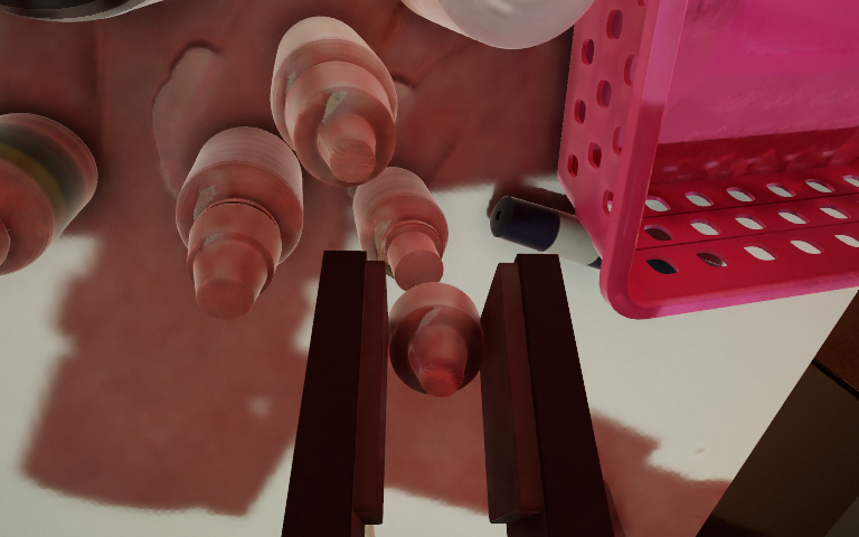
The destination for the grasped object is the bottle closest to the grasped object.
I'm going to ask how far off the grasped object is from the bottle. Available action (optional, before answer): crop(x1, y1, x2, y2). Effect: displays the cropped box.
crop(240, 150, 600, 510)
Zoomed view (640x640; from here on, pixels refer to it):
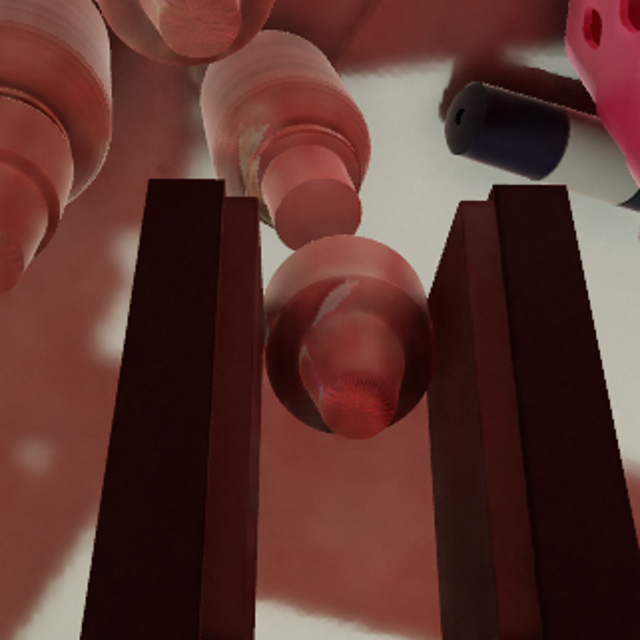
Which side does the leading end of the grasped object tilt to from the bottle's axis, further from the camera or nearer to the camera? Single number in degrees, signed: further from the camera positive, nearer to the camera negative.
20
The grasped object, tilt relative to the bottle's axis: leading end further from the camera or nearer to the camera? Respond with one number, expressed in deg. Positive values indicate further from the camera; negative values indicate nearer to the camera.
20
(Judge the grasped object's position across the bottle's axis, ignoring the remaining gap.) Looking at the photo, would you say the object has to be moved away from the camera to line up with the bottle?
Yes
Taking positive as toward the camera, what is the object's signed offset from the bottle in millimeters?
+4.8 mm
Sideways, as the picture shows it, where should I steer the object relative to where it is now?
Further right
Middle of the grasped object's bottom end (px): (344, 313)
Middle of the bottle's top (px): (318, 217)
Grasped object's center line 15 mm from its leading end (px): (351, 363)
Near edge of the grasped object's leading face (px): (316, 238)
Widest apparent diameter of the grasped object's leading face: 166 px
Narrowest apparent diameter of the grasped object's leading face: 156 px
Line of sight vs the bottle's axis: 33°
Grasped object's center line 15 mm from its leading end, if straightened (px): (378, 400)
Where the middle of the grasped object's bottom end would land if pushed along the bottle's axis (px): (298, 195)
